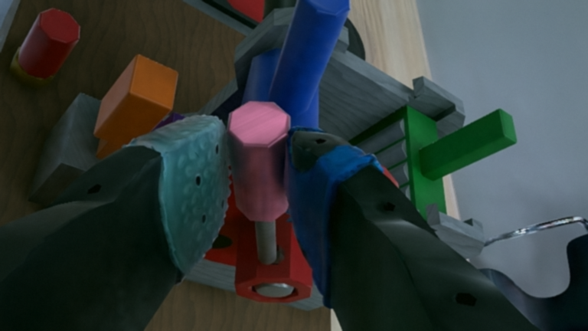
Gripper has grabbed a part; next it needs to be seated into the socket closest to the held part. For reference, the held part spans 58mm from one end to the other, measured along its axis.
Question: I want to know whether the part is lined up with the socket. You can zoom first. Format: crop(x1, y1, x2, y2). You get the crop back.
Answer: crop(230, 190, 330, 290)
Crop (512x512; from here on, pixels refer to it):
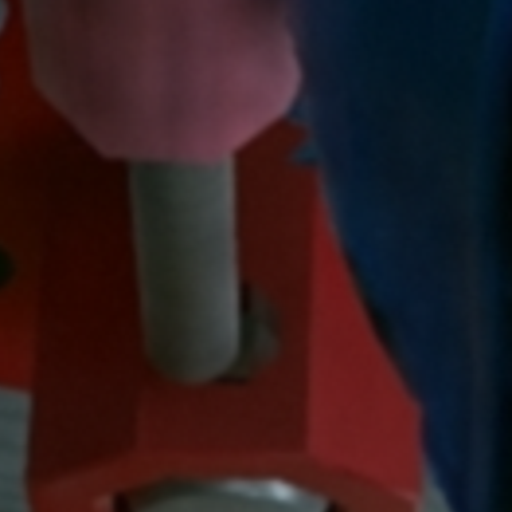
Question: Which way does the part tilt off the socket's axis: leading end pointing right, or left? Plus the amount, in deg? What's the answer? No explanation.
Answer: 1° right
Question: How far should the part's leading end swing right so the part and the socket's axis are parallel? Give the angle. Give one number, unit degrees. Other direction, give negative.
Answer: -1
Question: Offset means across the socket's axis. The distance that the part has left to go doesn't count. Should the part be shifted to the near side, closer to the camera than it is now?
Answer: No
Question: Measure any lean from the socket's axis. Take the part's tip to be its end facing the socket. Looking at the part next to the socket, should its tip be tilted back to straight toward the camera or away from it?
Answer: Its tip should be tilted back away from the camera.
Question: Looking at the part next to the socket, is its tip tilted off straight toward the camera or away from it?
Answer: Its tip is tilted off toward the camera.
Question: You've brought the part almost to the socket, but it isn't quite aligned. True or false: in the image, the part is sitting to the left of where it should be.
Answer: True
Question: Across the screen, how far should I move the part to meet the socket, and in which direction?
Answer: 1.9 mm to the right
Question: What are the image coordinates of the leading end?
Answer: (193, 358)
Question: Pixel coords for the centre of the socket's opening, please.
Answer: (226, 331)
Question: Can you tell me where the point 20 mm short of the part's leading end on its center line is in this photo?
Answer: (180, 167)
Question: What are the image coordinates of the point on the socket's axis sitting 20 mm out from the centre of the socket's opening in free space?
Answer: (224, 177)
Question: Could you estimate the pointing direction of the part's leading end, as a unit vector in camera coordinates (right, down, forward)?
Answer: [-0.01, 0.59, 0.81]
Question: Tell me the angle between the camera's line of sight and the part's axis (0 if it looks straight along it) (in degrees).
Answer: 27
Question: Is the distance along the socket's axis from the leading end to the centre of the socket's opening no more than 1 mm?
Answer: Yes
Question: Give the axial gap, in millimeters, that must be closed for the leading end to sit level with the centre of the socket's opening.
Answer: 0.9 mm
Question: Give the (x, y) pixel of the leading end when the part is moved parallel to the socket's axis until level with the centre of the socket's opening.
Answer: (193, 364)
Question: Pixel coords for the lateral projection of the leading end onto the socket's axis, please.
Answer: (226, 325)
